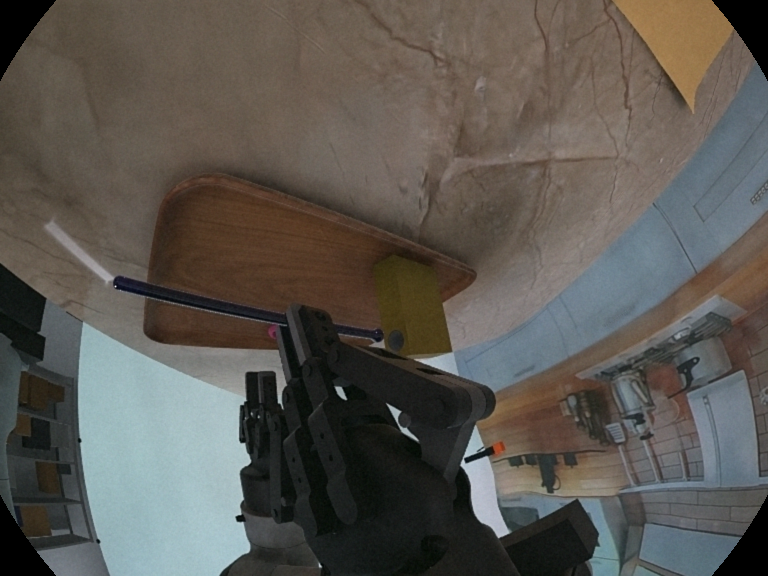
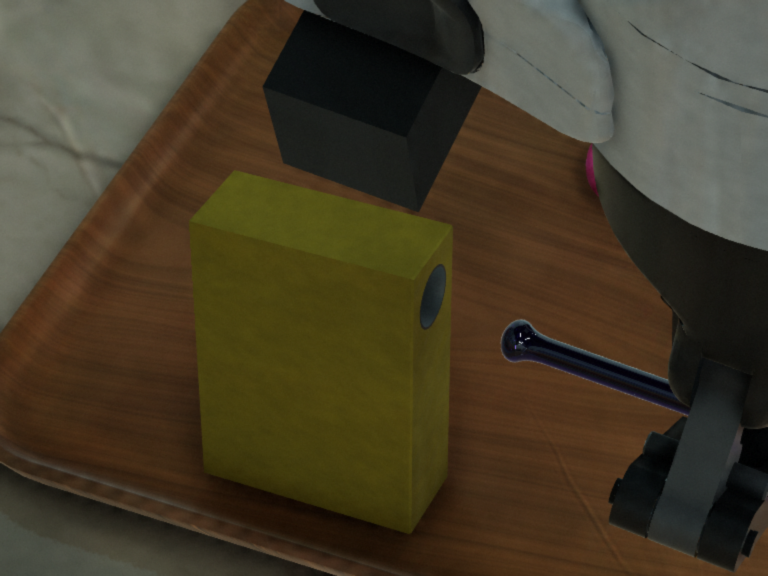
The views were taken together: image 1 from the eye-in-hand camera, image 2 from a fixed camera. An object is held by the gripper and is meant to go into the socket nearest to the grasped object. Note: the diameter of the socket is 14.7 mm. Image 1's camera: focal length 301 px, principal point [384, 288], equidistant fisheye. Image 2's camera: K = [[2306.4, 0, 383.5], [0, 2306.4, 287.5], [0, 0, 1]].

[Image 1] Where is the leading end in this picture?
[381, 336]

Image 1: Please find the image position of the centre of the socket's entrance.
[395, 340]

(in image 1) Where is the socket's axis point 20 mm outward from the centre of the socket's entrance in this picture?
[376, 340]

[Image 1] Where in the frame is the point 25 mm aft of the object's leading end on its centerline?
[354, 331]

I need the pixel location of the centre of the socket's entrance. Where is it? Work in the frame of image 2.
[433, 296]

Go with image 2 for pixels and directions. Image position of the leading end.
[502, 335]

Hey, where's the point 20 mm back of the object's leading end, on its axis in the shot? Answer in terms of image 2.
[582, 363]

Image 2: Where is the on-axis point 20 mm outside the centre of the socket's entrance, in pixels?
[512, 317]

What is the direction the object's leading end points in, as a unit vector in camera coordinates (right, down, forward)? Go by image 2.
[-0.90, -0.32, 0.30]

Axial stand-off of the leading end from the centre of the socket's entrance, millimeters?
20 mm

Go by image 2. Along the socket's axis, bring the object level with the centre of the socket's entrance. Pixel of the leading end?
[425, 314]

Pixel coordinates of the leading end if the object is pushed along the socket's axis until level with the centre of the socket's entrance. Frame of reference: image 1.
[400, 336]

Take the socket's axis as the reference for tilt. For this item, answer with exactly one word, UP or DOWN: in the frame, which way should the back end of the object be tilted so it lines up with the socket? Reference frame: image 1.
DOWN

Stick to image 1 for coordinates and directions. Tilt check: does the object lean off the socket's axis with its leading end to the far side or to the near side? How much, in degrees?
1 deg to the far side

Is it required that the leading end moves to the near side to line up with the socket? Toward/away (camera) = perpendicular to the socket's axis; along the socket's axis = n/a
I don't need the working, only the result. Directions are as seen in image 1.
no

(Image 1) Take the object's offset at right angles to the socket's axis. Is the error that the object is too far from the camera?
No

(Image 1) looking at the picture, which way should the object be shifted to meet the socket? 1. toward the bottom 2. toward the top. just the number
1

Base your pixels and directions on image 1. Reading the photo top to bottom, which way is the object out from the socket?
Toward the top
